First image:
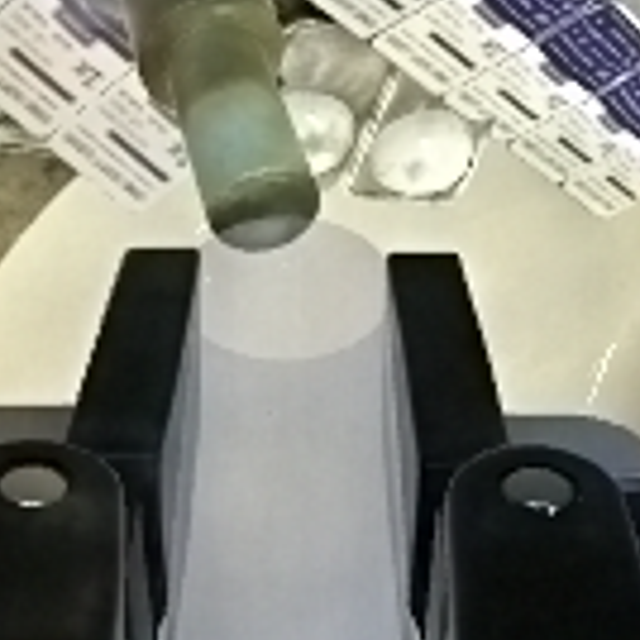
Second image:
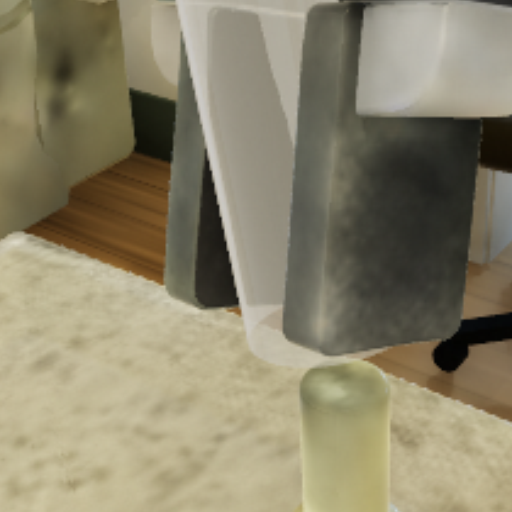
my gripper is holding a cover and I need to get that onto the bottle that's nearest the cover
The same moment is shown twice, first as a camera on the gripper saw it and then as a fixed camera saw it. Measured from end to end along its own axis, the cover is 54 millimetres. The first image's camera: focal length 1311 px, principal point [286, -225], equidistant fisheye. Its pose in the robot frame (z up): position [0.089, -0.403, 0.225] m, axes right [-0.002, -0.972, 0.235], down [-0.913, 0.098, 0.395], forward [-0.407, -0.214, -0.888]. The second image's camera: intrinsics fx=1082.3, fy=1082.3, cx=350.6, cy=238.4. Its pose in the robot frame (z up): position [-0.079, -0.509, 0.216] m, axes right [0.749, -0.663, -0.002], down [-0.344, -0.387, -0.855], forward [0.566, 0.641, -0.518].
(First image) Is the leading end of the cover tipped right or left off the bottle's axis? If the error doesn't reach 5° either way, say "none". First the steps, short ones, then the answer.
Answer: Leading end at [286, 292]
30 mm back along its center line: [287, 544]
If it were straight, that would be at [371, 535]
The difference has a component of 81.7 px left
At about 12.13 px/mm, that's 81.7 / 12.13 = 6.7 mm
Its tail end leans asin(6.7 / 30) = 13° that way, so its leading end points right
Final answer: right
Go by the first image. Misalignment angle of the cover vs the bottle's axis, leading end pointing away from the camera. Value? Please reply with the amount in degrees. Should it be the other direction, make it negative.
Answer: 3
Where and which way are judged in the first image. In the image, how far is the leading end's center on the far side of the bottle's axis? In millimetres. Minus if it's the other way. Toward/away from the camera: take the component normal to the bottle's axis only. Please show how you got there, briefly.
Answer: The first image: leading end at [286, 292], bottle at [267, 215]
The second image: leading end at [331, 327], bottle at [344, 382]
Let g be the gap along the axis, d the offset away from the first image's camera, and s the offset to the right in the first image
s ≈ -0.7 mm
In the first image it looks 7.9 mm out along the axis: 0.7 g + 0.71 d = 7.9
In the second image it looks 6.8 mm out along the axis: 0.78 g - 0.5 d - 0.37 s = 6.8
Solving: g = 9.5 mm, d = 1.8 mm
Final answer: 1.8
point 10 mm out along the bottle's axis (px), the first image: [290, 282]
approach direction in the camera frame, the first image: [-0.24, -0.40, 0.89]
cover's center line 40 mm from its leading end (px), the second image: [275, 9]
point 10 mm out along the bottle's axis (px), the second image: [344, 319]
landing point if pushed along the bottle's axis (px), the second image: [332, 386]
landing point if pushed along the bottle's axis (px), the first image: [264, 228]
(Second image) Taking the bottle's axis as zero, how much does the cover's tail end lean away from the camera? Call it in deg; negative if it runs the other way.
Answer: 10
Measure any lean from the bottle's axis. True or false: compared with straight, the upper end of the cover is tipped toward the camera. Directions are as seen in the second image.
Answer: False
